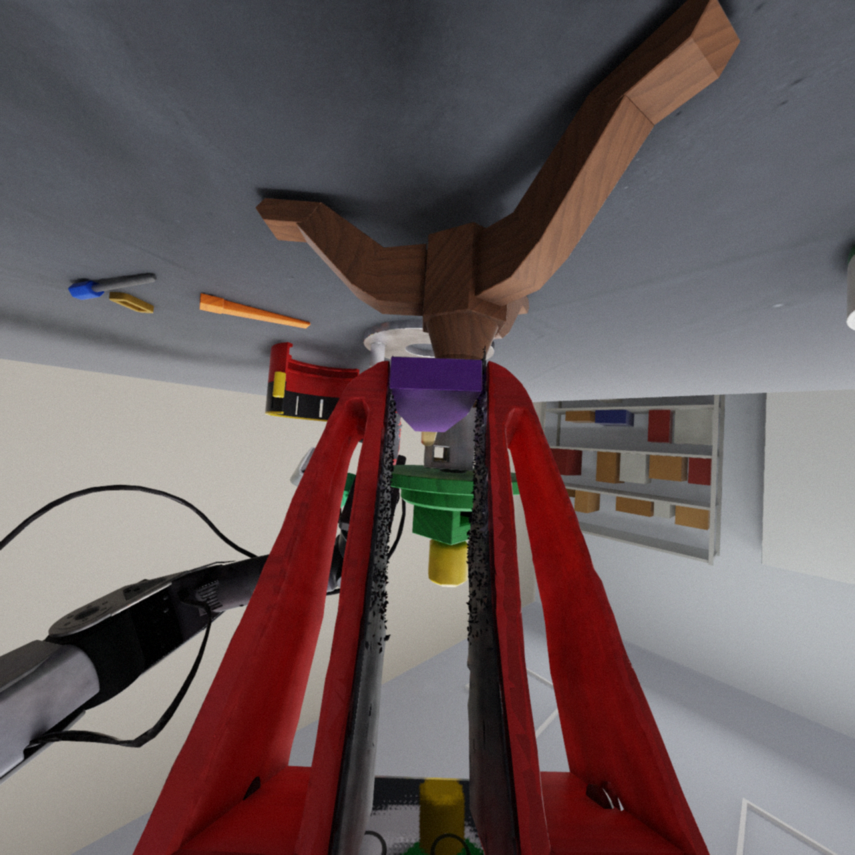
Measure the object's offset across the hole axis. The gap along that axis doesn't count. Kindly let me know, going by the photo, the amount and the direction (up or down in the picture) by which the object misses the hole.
Up, 6 mm
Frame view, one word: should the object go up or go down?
down
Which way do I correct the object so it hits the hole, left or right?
right
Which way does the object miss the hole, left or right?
left
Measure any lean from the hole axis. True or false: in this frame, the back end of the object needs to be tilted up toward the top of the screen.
False
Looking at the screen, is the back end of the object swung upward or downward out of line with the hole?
upward
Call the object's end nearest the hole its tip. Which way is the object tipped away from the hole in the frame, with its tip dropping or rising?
dropping
